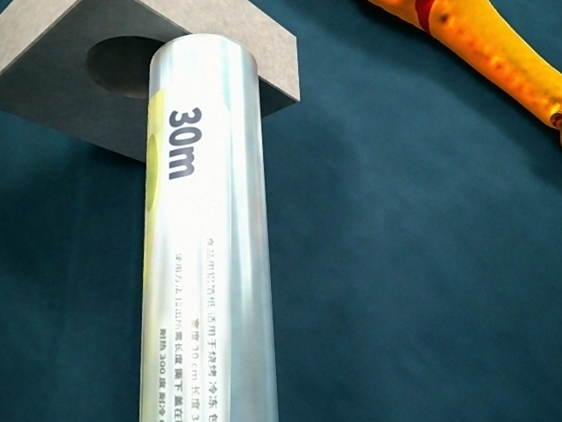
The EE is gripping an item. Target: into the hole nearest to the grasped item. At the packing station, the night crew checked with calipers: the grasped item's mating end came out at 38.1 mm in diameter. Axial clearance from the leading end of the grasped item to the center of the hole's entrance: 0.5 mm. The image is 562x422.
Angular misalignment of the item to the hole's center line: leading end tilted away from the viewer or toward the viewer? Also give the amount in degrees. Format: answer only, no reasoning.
Away, 1°
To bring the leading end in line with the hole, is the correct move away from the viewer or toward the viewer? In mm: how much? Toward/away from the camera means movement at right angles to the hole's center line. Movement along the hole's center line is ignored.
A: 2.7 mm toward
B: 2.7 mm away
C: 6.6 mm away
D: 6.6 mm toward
C
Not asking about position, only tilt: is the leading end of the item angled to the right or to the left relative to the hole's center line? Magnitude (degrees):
Left, 1°
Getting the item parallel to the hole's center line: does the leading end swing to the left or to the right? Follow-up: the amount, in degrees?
Right, 1°
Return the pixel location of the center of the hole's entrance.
(139, 70)
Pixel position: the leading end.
(204, 65)
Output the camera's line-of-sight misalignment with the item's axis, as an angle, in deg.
55°
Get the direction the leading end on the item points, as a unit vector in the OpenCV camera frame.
[-0.03, -0.94, 0.34]
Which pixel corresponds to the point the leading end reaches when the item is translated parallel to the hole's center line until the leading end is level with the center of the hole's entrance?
(204, 64)
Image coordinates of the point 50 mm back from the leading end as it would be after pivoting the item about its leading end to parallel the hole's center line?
(202, 196)
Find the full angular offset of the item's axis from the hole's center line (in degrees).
1°
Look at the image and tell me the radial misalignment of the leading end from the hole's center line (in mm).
23.9 mm
